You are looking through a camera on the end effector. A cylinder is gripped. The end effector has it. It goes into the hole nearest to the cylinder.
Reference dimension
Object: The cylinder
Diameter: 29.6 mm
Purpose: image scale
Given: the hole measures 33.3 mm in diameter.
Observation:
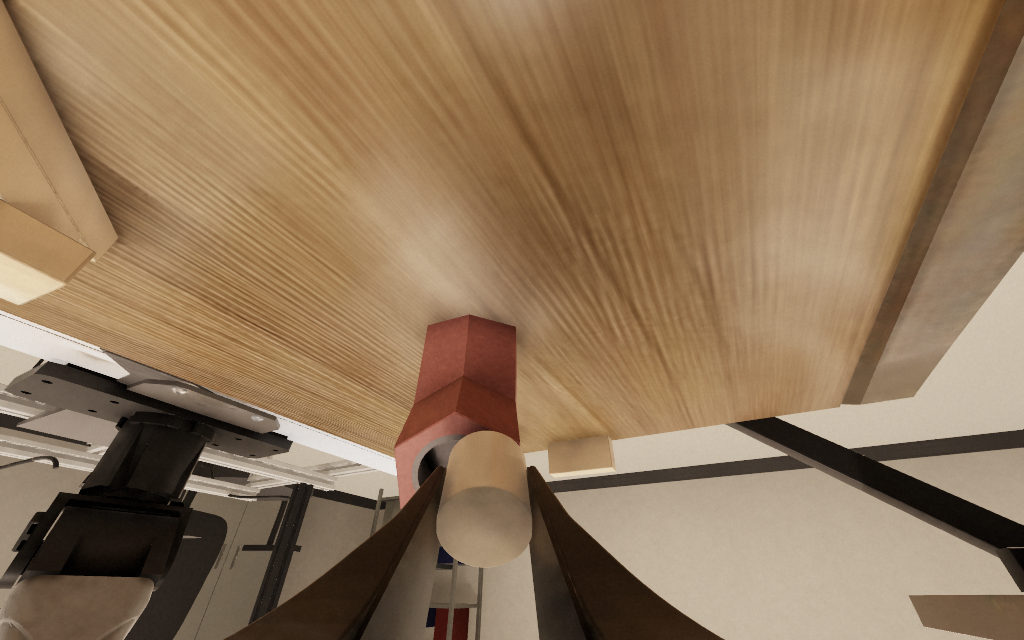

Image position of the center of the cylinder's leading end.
[487, 464]

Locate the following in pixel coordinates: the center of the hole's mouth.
[459, 476]

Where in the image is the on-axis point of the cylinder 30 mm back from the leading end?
[484, 527]

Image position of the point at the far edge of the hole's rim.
[456, 512]

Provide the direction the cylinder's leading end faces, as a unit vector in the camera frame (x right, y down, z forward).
[-0.03, -0.25, 0.97]

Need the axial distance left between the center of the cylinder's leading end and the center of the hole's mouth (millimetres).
7 mm

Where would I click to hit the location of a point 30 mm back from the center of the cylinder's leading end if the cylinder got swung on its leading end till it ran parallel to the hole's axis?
[485, 527]

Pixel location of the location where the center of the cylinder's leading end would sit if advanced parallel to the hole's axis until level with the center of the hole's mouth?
[487, 453]

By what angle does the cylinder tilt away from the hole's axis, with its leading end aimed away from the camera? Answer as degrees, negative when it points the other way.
0

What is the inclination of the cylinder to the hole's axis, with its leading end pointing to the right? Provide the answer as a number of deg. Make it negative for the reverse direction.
0

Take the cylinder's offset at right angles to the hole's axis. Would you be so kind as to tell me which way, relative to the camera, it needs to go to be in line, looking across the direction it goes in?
Away from the camera

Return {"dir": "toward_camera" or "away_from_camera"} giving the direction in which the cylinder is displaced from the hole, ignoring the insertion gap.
{"dir": "toward_camera"}

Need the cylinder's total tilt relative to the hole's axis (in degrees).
1°
